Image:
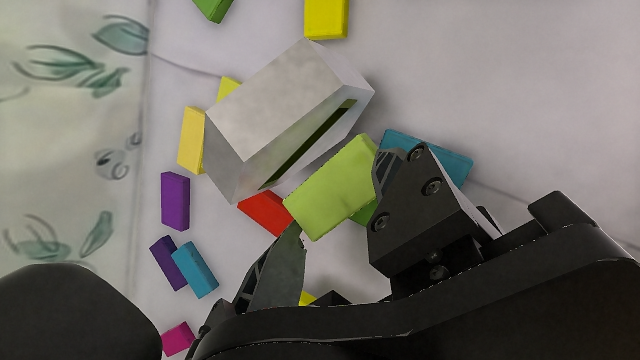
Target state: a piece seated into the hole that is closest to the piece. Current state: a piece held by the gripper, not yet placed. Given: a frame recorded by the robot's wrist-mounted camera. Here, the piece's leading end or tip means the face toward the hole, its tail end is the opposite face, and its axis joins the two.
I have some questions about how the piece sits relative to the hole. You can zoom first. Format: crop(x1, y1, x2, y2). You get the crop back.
crop(230, 70, 400, 240)
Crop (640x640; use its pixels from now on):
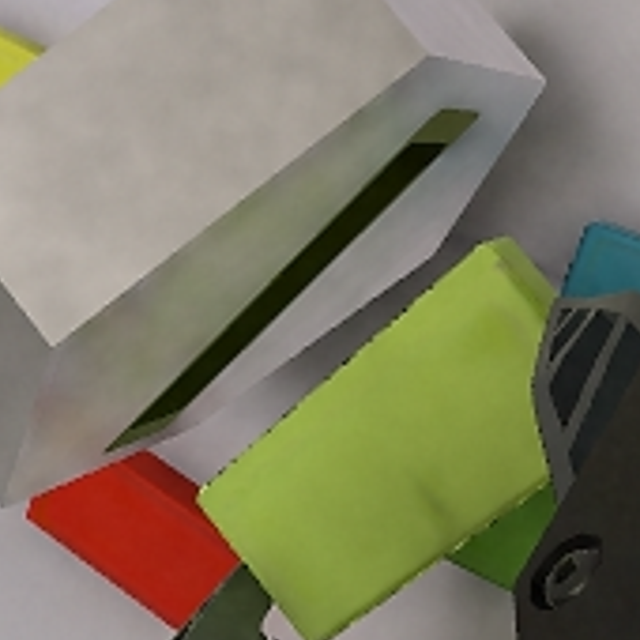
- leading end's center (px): [341, 371]
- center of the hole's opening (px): [280, 294]
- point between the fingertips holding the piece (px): [403, 441]
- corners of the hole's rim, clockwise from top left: [410, 142], [450, 142], [180, 410], [125, 432]
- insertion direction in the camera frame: [-0.62, -0.78, 0.10]
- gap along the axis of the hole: 15 mm
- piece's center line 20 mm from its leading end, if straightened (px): [426, 477]
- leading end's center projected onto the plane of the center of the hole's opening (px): [277, 291]

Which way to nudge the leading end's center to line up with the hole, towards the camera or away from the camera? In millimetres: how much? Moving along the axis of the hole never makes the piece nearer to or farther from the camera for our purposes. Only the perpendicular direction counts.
Can't tell exactly from this view: probably between 4 mm towards and 7 mm away. I'd look again from closer, or from another side.

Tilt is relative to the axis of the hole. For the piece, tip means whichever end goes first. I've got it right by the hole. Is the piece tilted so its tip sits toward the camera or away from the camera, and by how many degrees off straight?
Tip toward the camera, 2°

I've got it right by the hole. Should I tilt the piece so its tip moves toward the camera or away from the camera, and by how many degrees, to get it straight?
Tip away from the camera, 2°

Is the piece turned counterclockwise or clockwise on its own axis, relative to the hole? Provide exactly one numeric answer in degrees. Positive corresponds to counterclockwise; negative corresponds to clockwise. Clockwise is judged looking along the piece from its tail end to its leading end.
-1
